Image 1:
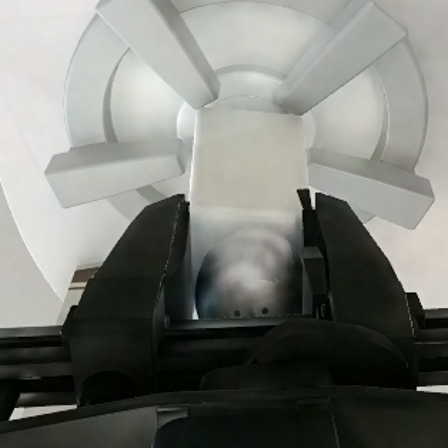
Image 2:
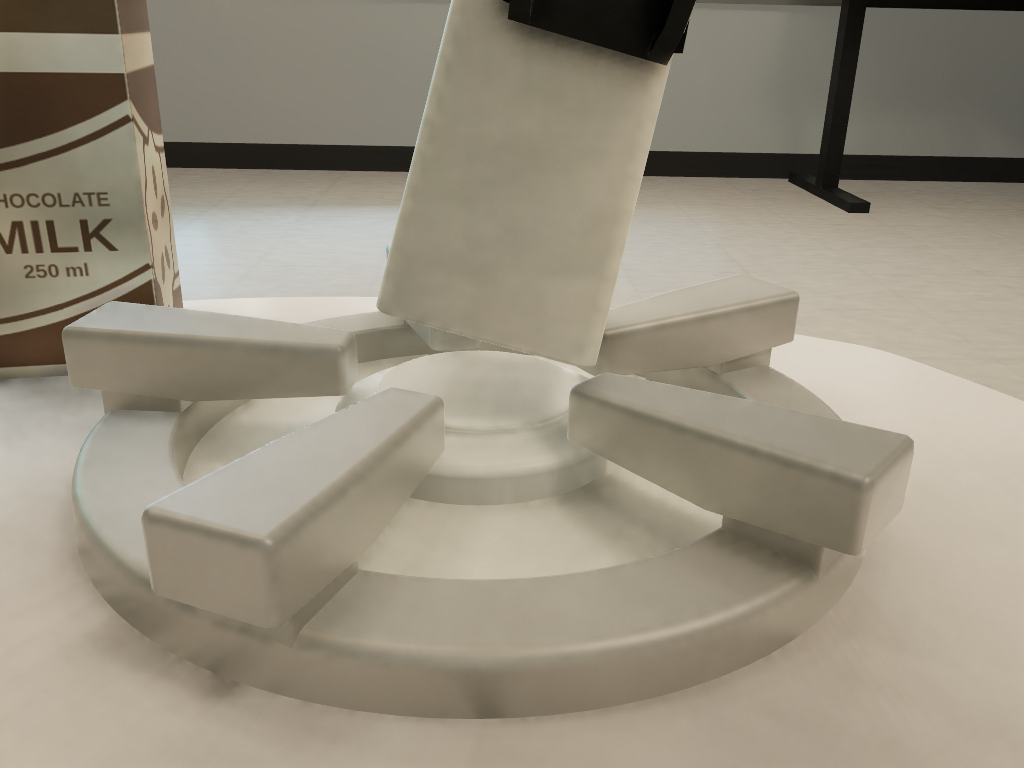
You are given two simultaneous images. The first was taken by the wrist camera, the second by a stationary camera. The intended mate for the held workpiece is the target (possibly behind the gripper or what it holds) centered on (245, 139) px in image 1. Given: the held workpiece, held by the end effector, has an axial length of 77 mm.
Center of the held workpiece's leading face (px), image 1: (245, 159)
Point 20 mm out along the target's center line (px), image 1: (242, 177)
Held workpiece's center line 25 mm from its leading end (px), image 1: (245, 198)
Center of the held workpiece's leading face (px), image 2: (498, 305)
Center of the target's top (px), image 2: (479, 384)
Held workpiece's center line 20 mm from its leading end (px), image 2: (527, 190)
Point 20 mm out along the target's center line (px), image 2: (480, 273)
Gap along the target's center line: 14.6 mm
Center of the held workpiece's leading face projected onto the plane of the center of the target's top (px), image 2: (497, 386)
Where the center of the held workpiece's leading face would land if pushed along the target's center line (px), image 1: (247, 132)

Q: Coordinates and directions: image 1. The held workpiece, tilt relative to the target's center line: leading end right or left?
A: Left

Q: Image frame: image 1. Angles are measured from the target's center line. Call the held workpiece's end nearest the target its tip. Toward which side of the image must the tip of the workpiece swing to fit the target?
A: Right

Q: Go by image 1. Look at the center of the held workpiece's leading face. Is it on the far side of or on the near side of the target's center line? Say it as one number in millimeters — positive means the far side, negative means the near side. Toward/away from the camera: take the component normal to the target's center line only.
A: -3.2

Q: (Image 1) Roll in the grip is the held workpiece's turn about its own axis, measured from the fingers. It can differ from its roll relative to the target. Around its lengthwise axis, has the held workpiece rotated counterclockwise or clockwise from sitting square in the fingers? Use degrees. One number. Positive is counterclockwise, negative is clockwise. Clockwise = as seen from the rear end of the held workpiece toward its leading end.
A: -7.0

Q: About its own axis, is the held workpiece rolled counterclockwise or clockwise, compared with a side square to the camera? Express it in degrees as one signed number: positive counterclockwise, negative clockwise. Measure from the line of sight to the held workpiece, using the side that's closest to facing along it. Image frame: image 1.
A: -5.9

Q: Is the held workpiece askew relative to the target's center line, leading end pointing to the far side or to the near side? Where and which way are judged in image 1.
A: Far side

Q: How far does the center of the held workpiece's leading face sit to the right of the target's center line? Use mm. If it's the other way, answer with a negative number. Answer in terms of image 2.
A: +3.1

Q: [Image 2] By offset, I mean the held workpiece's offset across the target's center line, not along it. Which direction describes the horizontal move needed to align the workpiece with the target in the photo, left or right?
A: Left
